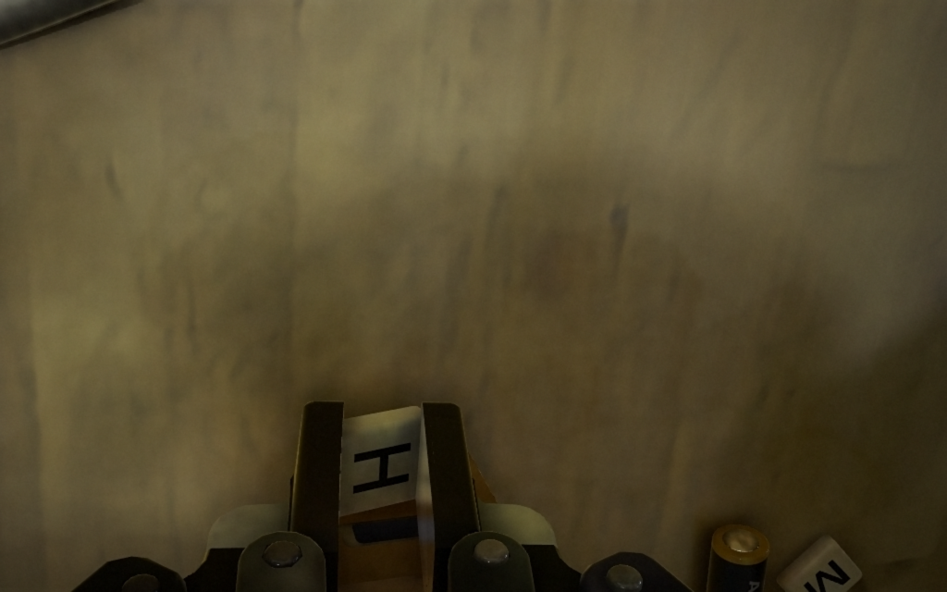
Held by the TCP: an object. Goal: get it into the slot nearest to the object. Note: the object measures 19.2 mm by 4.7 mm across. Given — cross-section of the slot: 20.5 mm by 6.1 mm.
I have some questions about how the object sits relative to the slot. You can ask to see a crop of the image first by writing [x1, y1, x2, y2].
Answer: [230, 262, 560, 592]
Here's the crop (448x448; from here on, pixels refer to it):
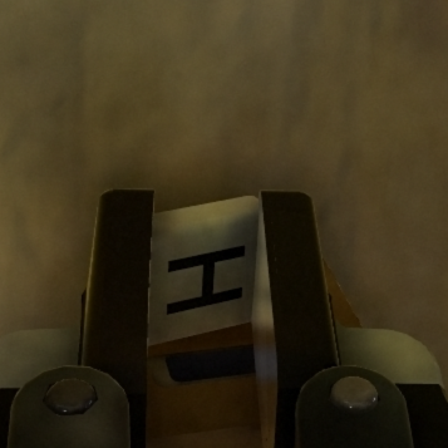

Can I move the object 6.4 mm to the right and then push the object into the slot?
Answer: Not yet. Tilt the object's tail end 4 deg further from the camera, pivoting on its leading end. Turn it 10 deg clockwise, as seen from its tail end. Then make that move, and push it straight in.

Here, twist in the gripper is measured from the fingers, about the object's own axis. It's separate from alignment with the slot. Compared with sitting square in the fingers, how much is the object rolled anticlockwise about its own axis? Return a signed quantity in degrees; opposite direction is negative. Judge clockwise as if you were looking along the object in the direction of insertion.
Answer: 21

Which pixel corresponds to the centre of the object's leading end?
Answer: (195,327)

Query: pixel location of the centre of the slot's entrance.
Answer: (238,361)

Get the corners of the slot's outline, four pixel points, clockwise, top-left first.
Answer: (164,357), (301,341), (313,365), (172,383)

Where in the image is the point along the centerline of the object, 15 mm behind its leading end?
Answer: (200,239)

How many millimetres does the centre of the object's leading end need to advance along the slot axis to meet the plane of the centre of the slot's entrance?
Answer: 5.5 mm

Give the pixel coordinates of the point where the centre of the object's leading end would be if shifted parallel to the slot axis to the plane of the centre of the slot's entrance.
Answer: (194,359)
